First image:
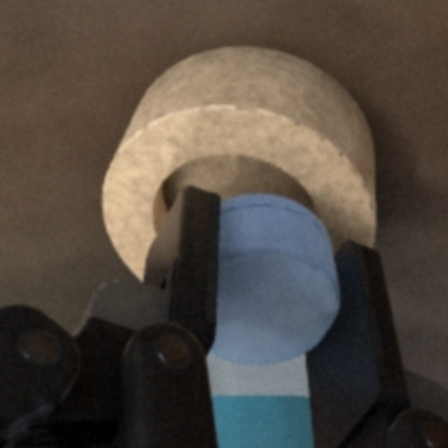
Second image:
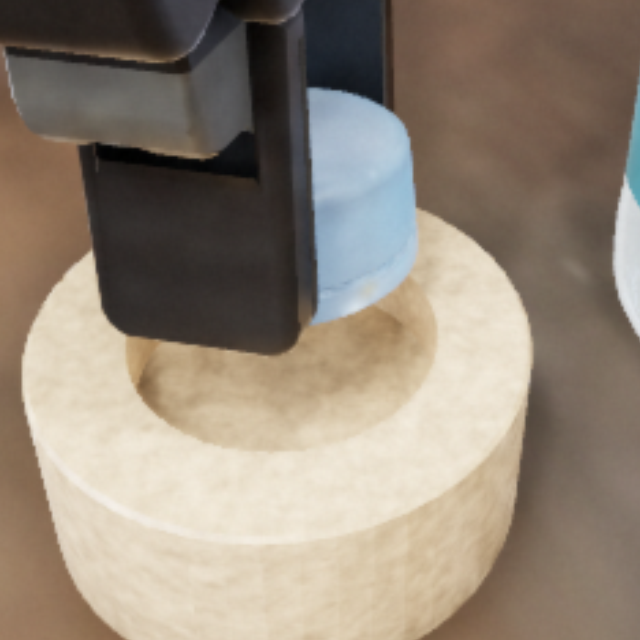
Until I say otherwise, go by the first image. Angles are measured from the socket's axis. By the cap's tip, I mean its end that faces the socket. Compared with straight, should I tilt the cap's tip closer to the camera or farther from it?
Closer to the camera.
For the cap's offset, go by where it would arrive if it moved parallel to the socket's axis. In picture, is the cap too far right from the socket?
Yes
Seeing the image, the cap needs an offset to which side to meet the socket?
The left
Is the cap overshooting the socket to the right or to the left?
right
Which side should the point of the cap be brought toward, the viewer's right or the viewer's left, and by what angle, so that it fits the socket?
The viewer's right, 9°
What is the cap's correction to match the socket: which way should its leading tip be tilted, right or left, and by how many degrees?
Right, 9 degrees
